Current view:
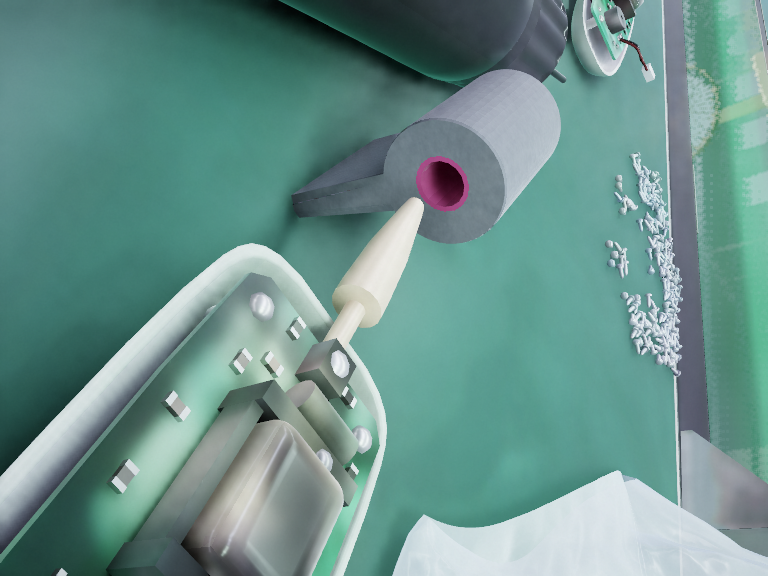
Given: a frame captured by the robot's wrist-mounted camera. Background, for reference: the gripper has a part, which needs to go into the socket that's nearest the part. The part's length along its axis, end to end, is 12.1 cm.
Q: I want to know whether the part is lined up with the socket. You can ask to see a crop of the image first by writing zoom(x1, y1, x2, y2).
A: zoom(270, 110, 490, 330)
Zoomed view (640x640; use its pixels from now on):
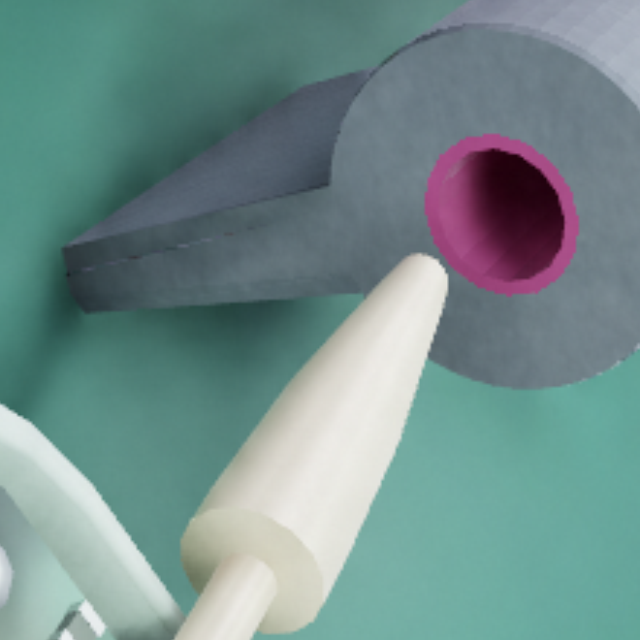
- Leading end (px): (423, 277)
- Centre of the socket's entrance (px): (500, 216)
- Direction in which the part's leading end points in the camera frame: [0.32, -0.59, 0.74]
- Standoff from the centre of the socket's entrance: 9.5 mm
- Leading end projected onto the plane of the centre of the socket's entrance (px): (493, 213)
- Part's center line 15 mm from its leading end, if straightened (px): (291, 398)
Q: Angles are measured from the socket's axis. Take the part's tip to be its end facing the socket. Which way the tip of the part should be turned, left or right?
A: It should be turned to the right.
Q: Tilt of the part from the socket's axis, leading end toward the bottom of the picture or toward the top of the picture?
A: Up
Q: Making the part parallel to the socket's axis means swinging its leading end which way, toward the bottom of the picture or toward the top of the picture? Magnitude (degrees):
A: Down, 8°
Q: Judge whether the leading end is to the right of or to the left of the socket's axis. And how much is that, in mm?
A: Left, 0.4 mm
